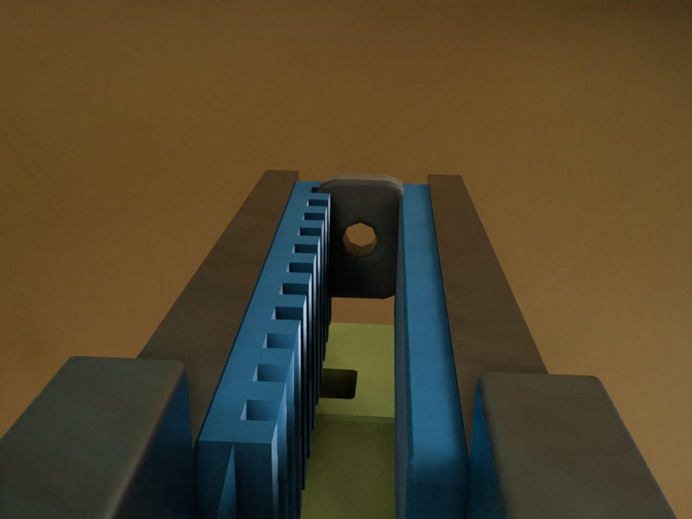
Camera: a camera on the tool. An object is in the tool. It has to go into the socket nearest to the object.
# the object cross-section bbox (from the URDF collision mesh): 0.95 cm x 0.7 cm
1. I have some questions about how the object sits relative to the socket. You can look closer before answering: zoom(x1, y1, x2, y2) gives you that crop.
zoom(150, 120, 540, 510)
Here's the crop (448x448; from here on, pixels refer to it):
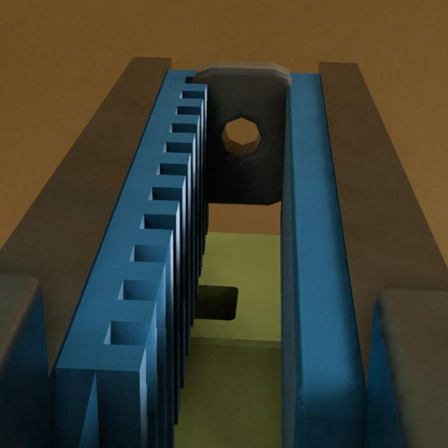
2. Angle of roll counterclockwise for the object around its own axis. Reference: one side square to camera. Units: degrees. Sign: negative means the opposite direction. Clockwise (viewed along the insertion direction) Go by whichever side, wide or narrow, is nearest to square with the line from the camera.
-2
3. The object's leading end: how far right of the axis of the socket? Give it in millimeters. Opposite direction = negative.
5.2
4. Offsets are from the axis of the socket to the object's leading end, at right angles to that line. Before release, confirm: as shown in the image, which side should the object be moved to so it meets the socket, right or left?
Left
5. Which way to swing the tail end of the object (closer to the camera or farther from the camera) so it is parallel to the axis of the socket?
closer
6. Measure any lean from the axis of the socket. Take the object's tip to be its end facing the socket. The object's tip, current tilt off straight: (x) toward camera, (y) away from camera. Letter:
x
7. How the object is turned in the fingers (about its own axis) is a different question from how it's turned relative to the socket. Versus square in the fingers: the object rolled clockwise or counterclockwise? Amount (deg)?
0°
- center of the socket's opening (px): (183, 300)
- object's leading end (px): (240, 196)
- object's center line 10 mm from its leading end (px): (243, 91)
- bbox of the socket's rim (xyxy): [123, 281, 239, 320]
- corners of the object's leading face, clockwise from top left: (195, 186), (287, 189), (288, 207), (189, 204)
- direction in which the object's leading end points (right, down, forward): [-0.02, 0.98, 0.20]
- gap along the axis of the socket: 10.7 mm
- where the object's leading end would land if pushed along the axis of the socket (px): (236, 300)
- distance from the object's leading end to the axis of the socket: 5.2 mm
